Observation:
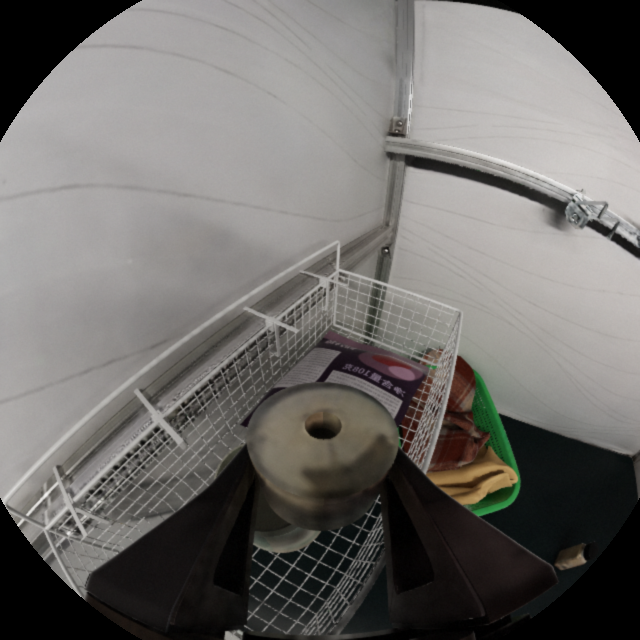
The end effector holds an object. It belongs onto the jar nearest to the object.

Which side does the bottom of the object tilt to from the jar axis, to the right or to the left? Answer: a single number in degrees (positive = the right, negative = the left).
-3
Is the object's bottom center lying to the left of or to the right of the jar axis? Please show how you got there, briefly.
Bottom at (320, 477), jar at (262, 483)
Gap along the axis ≈ 5.9 mm
Pushed straight on, it lands at (320, 481)
Its miss has a component of 56.8 px to the right
Scale that way ≈ 2.25 px/mm
Offset = 56.8 / 2.25 = 25.2 mm
=> right
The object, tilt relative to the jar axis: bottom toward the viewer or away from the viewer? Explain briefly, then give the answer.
Bottom at (320, 477)
30 mm back along its center line: (322, 436)
If it were straight, that would be at (323, 451)
The difference has a component of 15.5 px away from the viewer
At about 2.68 px/mm, that's 15.5 / 2.68 = 5.8 mm
Its rear end leans asin(5.8 / 30) = 11° that way, so its bottom points toward the viewer
=> toward
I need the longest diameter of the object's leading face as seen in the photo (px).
117 px
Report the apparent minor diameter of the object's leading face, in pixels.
96 px
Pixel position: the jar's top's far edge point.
(253, 439)
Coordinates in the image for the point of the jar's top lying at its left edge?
(212, 490)
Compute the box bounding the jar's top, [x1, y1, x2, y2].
[213, 439, 314, 531]
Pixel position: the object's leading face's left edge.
(262, 489)
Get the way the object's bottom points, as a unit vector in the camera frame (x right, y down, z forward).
[-0.02, 0.90, 0.43]
